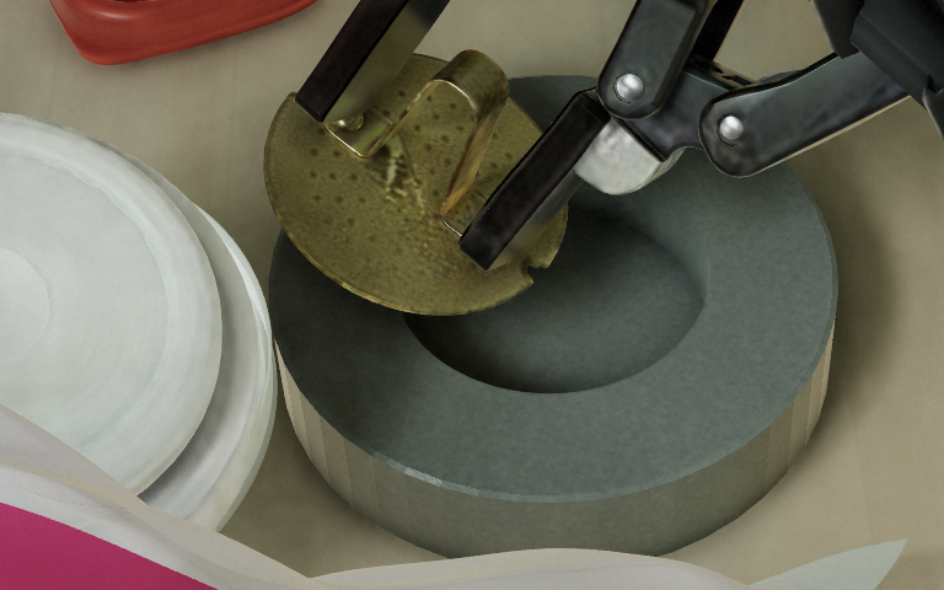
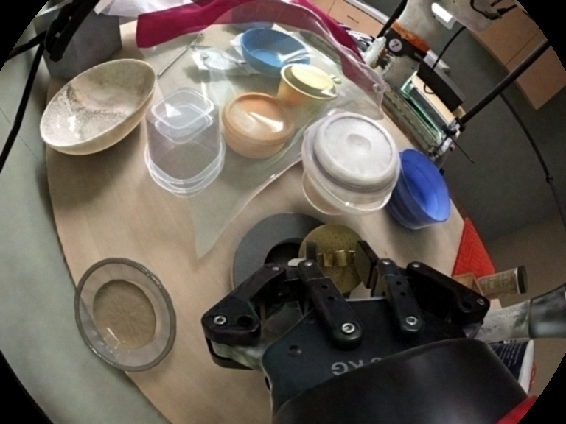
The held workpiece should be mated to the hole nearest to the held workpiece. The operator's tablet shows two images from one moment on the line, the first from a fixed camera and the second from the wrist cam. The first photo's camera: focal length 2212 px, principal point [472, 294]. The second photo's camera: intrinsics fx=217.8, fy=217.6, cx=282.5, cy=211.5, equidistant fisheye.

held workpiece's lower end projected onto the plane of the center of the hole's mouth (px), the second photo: [324, 262]
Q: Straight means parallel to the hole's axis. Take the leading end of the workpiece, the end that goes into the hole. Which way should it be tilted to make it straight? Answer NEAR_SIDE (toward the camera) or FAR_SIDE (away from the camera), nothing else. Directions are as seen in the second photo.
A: NEAR_SIDE
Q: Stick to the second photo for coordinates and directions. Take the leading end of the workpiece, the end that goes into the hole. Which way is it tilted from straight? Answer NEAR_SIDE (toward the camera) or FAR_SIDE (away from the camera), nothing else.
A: FAR_SIDE
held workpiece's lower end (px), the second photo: [333, 259]
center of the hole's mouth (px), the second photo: [298, 272]
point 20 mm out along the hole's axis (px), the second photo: [308, 269]
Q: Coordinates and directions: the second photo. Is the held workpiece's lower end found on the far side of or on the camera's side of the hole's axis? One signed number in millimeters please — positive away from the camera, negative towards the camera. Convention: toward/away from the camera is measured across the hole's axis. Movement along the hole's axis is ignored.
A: 26.1
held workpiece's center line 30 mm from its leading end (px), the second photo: [342, 255]
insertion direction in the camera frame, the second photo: [-0.30, 0.37, 0.88]
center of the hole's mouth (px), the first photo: [551, 268]
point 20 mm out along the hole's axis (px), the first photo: [548, 195]
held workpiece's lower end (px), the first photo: [415, 184]
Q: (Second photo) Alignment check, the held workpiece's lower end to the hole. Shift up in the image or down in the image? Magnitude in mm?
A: down, 1.1 mm
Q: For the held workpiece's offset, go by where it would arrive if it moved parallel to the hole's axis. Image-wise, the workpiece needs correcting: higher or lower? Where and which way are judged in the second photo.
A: Lower
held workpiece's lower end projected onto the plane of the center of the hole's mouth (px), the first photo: [420, 242]
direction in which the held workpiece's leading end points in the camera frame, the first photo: [-0.28, 0.52, 0.80]
